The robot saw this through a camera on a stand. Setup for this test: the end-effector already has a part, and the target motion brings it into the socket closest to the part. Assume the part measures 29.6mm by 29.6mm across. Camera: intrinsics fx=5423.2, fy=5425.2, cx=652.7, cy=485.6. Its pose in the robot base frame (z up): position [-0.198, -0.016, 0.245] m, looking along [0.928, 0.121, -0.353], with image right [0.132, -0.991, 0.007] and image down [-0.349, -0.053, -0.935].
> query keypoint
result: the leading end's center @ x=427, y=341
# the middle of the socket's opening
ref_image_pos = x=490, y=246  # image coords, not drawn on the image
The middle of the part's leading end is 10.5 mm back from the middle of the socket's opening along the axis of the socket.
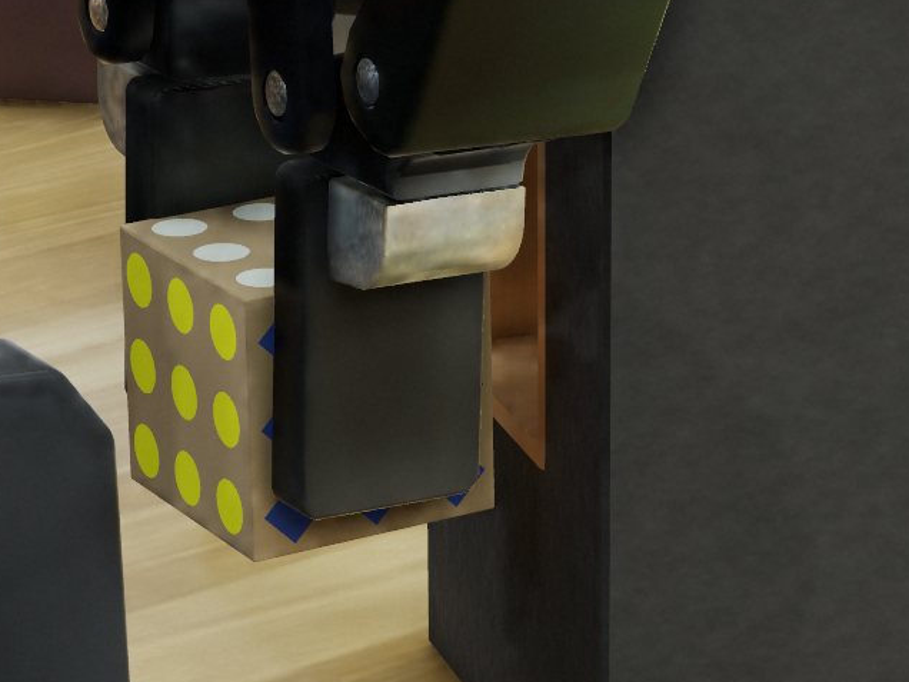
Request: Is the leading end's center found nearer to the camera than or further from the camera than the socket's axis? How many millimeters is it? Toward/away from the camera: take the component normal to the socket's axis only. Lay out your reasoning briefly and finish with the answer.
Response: Leading end at x=427, y=341, socket at x=490, y=246
Gap along the axis ≈ 10.5 mm
Pushed straight in, it lands at x=519, y=332
Its miss has a component of 19.5 px nearer to the camera
Scale that way ≈ 2.55 px/mm
Offset = 19.5 / 2.55 = 7.6 mm
So: nearer, 7.6 mm

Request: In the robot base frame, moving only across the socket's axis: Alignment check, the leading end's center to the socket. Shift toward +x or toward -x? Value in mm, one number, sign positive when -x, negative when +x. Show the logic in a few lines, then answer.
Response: Move toward the bottom of the picture ≈ -9.7 mm, along [-0.30, -0.15, -0.94]
Move further from the camera ≈ 7.7 mm, along [0.85, 0.42, -0.33]
x: -9.7 × -0.3 + 7.7 × 0.85 = 9.5 mm
So: -9.5

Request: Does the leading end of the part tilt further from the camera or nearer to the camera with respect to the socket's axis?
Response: further

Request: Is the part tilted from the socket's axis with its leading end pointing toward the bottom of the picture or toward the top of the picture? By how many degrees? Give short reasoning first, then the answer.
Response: Leading end at x=427, y=341
20 mm back along its center line: x=264, y=375
If it were straight, that would be at x=249, y=360
The difference has a component of 16.8 px toward the bottom of the picture
At about 9.32 px/mm, that's 16.8 / 9.32 = 1.8 mm
Its rear end leans asin(1.8 / 20) = 5° that way, so its leading end points toward the top of the picture
So: up, 5°

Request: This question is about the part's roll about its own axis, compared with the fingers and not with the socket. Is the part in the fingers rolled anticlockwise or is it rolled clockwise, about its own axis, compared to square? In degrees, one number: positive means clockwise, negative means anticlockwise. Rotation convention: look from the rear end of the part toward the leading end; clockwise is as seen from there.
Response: 0

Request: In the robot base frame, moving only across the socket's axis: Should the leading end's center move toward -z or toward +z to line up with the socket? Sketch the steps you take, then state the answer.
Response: Move toward the bottom of the picture ≈ -9.7 mm, along [-0.30, -0.15, -0.94]
Move further from the camera ≈ 7.7 mm, along [0.85, 0.42, -0.33]
z: -9.7 × -0.94 + 7.7 × -0.33 = 6.6 mm
So: +z

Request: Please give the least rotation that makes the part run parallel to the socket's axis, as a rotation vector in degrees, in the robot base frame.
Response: [1, 0, -13]

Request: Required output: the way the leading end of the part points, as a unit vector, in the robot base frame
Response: [0.63, -0.78, 0.02]

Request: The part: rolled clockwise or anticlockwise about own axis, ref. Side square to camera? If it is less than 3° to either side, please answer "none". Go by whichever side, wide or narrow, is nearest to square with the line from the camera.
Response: clockwise

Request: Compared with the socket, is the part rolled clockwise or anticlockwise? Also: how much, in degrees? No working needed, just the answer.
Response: 0°

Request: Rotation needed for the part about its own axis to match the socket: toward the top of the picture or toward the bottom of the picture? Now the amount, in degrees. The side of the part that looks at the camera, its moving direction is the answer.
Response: 0°
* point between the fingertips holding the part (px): x=291, y=444
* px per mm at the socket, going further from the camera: 2.5
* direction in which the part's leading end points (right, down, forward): [0.85, -0.20, 0.49]
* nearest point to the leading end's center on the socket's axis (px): x=400, y=255
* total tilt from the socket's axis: 13°
